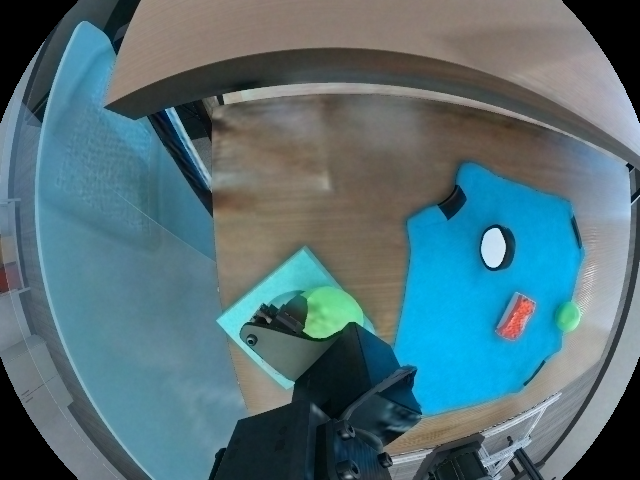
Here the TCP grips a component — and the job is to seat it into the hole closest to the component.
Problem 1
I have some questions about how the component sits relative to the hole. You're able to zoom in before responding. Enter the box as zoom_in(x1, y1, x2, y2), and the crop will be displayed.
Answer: zoom_in(230, 210, 450, 430)
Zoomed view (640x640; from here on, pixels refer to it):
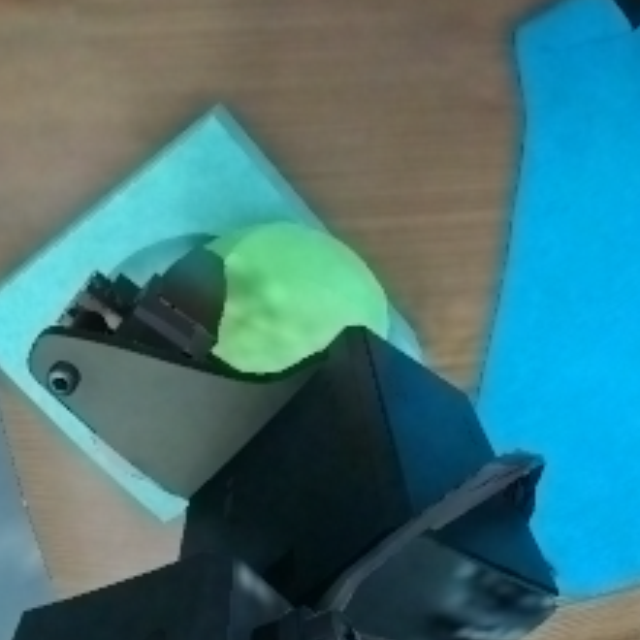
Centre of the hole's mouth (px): [200, 342]
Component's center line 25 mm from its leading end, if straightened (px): [271, 373]
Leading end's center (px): [273, 328]
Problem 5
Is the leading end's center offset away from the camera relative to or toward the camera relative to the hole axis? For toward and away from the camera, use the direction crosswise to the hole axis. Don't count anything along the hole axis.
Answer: Toward
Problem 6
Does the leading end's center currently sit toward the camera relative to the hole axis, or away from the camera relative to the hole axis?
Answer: Toward
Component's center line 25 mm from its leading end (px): [272, 371]
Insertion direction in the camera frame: [0.03, -0.13, 0.99]
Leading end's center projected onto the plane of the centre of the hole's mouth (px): [273, 324]
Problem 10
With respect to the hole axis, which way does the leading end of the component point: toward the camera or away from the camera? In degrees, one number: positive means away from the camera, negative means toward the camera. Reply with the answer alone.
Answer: 1
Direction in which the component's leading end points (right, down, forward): [0.02, -0.10, 0.99]
